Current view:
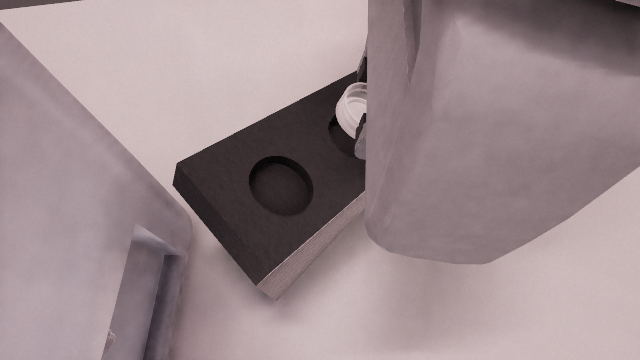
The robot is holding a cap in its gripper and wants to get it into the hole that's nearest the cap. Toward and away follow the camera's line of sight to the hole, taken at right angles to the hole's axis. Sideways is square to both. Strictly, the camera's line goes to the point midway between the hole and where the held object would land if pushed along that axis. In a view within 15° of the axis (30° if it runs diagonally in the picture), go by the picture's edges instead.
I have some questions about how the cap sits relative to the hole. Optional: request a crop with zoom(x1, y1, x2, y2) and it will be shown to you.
zoom(310, 80, 420, 190)
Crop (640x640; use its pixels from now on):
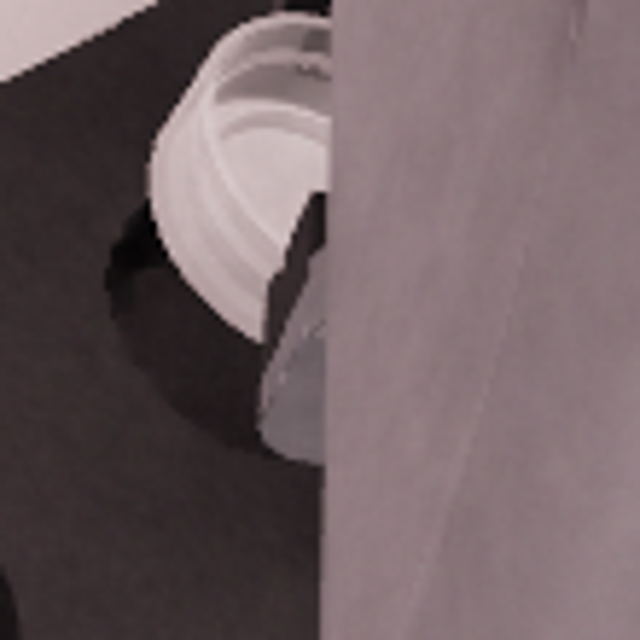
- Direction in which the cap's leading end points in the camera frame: [-0.41, 0.46, 0.79]
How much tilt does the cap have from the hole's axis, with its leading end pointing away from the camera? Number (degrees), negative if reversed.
0
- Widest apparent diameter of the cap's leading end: 332 px
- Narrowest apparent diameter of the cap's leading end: 222 px
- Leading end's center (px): (294, 231)
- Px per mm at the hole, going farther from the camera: 7.1
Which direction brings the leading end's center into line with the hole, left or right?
Right
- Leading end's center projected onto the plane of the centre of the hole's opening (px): (233, 308)
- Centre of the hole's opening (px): (257, 321)
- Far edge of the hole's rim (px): (326, 235)
